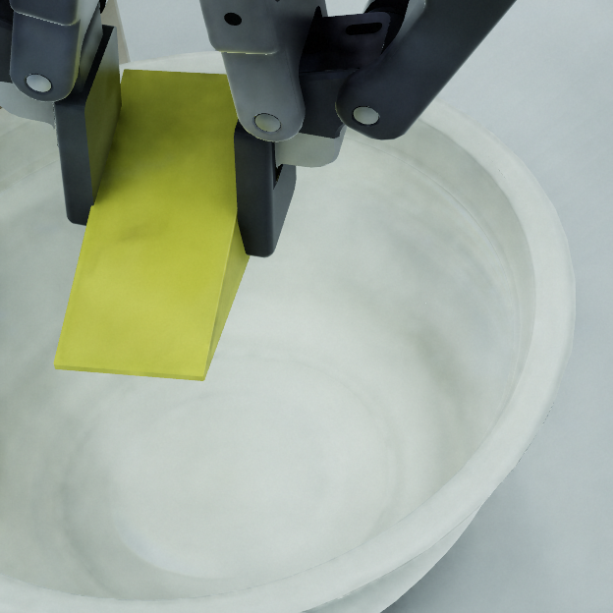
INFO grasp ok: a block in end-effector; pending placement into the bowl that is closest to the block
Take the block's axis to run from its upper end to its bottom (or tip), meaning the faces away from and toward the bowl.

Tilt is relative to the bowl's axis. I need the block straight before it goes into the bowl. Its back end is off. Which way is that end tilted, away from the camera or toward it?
Away from the camera.
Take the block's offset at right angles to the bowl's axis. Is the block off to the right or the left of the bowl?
It's off to the left.
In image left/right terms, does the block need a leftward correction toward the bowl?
No
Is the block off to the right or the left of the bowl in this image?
The left
